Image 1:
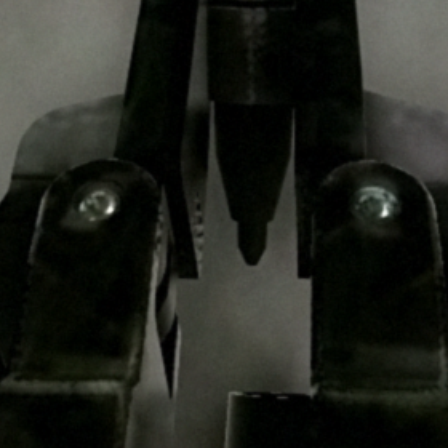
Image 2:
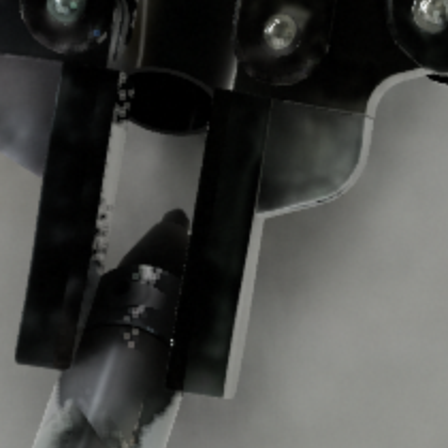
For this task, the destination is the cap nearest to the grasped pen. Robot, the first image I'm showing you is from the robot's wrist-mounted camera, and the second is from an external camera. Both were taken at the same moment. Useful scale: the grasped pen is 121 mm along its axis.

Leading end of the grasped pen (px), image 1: (251, 265)
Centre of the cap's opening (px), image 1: (288, 395)
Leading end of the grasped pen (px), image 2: (179, 211)
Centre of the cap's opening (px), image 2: (165, 101)
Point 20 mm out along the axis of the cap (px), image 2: (134, 226)
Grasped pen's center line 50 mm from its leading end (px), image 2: (102, 437)
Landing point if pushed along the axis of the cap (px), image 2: (204, 108)
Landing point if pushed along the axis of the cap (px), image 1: (248, 393)
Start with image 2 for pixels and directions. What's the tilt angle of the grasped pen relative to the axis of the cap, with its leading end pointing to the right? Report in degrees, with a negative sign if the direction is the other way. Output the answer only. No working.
3
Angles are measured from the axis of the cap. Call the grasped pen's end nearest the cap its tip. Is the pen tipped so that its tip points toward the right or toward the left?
Its tip points toward the right.
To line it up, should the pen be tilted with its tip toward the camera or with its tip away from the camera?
Tilt it 22° with its tip toward the camera.
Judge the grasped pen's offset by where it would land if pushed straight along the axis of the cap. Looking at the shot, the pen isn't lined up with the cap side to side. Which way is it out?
Right
